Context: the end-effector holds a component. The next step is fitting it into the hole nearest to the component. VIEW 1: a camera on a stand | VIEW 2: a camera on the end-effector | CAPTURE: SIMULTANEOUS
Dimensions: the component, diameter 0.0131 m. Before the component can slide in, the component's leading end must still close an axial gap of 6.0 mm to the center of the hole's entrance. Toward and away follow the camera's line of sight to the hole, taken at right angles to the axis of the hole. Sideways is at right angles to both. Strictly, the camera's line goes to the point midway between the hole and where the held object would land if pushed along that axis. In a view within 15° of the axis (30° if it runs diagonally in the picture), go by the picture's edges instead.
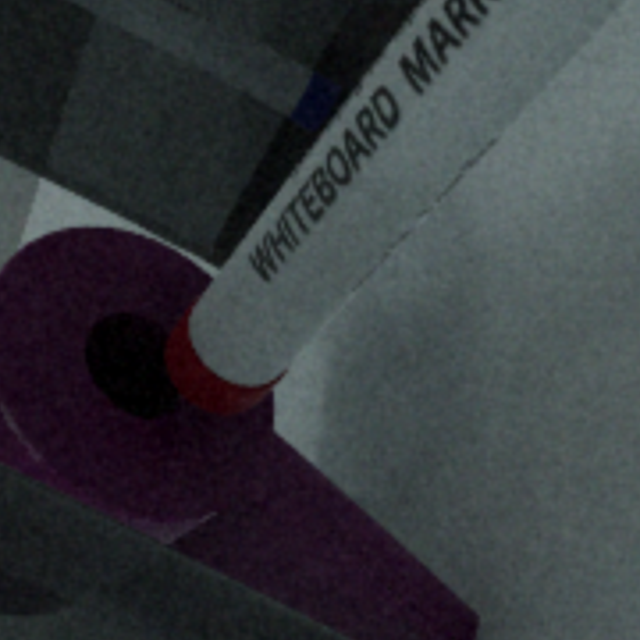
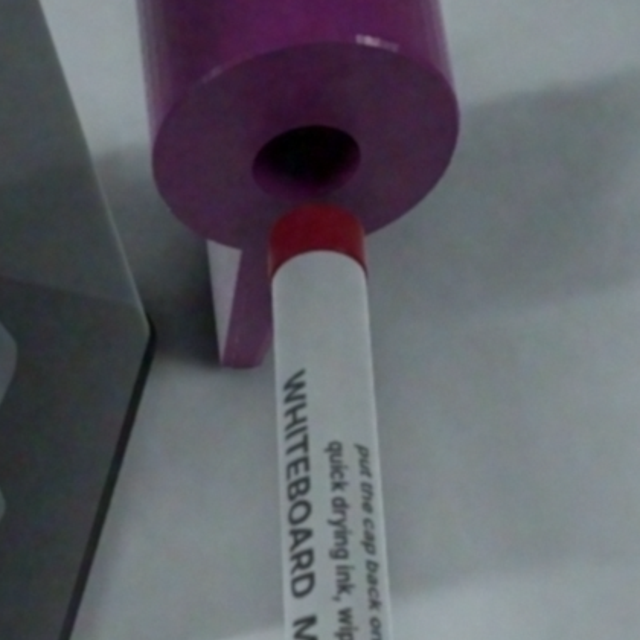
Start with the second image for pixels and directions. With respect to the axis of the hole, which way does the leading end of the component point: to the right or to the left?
Right
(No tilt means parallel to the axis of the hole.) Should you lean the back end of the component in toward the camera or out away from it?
away
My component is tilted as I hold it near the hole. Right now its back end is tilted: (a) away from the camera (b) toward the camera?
b
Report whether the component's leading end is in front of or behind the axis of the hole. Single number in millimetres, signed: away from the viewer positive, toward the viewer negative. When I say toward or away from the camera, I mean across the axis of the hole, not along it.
7.1
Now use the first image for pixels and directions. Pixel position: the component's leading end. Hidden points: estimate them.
(216, 365)
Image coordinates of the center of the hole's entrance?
(138, 364)
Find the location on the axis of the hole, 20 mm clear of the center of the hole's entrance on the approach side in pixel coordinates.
(228, 282)
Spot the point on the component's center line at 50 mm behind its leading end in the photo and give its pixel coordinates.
(429, 111)
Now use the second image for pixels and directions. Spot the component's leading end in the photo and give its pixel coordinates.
(316, 239)
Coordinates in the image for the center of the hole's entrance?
(306, 165)
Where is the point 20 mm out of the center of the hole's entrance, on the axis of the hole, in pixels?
(326, 307)
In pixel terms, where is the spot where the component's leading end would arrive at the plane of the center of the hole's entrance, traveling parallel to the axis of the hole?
(310, 199)
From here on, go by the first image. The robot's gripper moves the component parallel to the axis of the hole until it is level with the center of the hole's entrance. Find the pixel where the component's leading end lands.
(190, 387)
